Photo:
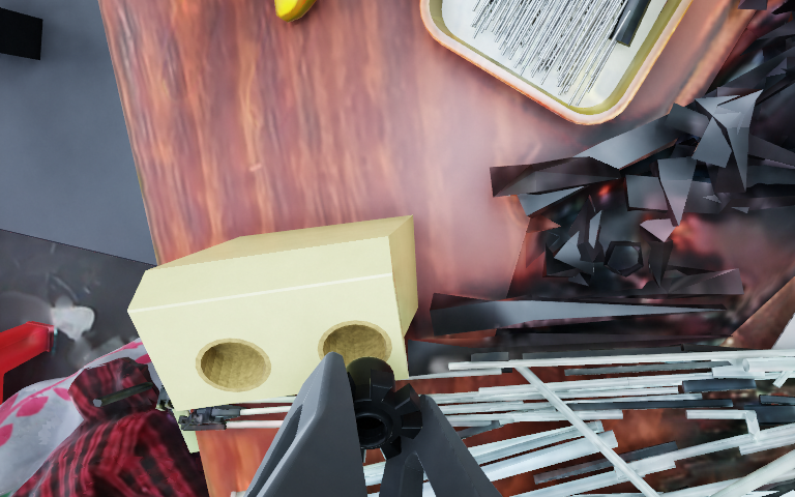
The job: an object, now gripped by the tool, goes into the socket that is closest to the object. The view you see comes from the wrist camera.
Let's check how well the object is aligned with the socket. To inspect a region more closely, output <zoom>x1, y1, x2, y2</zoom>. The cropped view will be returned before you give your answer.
<zoom>250, 257, 490, 497</zoom>
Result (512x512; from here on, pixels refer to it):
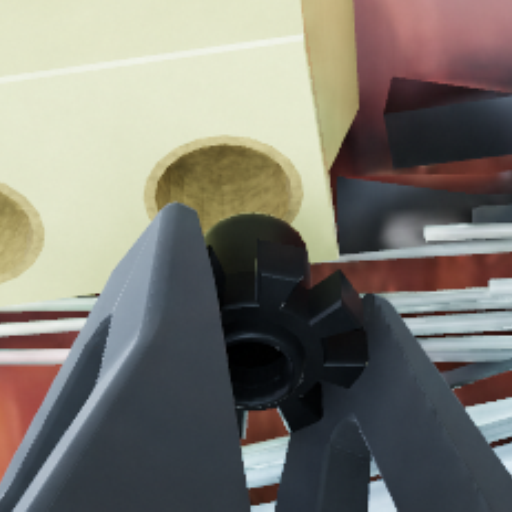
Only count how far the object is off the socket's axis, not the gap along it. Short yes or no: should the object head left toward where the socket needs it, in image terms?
Yes
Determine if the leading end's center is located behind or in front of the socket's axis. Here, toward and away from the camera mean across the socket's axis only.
In front
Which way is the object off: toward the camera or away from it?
Toward the camera, 2 mm.
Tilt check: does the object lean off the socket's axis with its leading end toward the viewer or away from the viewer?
Away
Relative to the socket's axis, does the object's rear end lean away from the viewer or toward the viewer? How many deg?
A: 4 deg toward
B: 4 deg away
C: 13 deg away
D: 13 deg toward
A
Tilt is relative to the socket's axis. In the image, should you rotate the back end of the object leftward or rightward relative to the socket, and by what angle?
Rightward, 2°
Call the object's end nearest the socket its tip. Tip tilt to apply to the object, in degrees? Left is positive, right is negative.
+2°
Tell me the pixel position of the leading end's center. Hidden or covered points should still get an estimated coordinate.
x=252, y=251
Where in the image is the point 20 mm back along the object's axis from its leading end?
x=251, y=373
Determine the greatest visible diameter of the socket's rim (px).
137 px
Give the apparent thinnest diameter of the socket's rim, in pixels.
100 px
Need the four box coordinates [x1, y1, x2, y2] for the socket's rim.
[155, 144, 291, 245]
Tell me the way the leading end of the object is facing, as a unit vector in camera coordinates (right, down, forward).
[-0.04, -0.49, 0.87]
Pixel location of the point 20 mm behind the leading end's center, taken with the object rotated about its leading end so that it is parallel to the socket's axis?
x=258, y=382
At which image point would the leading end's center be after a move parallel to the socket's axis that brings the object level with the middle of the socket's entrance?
x=248, y=182
